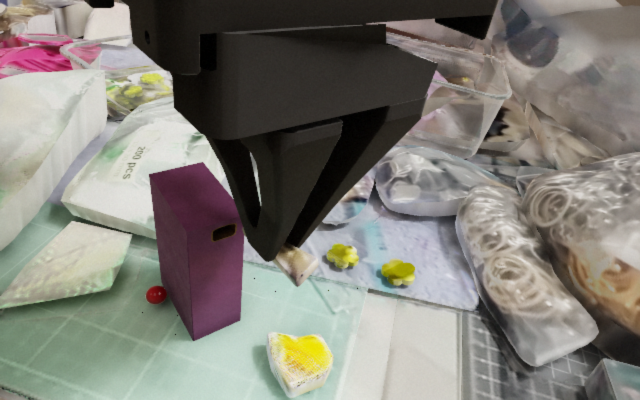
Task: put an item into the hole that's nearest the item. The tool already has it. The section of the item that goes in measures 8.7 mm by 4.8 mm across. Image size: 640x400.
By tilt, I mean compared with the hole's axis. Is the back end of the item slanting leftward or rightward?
It slants rightward.

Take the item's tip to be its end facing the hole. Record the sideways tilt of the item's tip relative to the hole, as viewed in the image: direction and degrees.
Left, 9.2°

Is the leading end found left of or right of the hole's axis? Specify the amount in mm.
8.8 mm right

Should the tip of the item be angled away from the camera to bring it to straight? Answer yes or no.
no

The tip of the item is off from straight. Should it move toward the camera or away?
toward

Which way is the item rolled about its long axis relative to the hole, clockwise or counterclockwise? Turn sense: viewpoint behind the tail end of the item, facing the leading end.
Counterclockwise

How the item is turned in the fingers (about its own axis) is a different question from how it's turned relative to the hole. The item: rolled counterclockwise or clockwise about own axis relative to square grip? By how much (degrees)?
13.7 degrees counterclockwise

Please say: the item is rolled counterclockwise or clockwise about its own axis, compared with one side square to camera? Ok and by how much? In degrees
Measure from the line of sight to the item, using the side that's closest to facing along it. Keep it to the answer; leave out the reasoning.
26.7 degrees clockwise

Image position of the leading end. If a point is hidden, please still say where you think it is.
(247, 227)

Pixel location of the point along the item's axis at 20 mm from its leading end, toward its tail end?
(273, 247)

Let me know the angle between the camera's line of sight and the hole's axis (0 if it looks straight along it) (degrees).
48.1

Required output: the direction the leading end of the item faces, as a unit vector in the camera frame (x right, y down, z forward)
[-0.64, -0.35, 0.68]

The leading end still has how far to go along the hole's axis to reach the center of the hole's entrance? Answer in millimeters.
4.9 mm

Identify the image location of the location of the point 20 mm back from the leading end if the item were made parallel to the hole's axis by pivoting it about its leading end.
(270, 257)

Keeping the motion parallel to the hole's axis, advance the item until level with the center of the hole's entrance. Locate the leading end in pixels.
(241, 221)

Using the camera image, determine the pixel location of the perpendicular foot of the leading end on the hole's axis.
(229, 239)
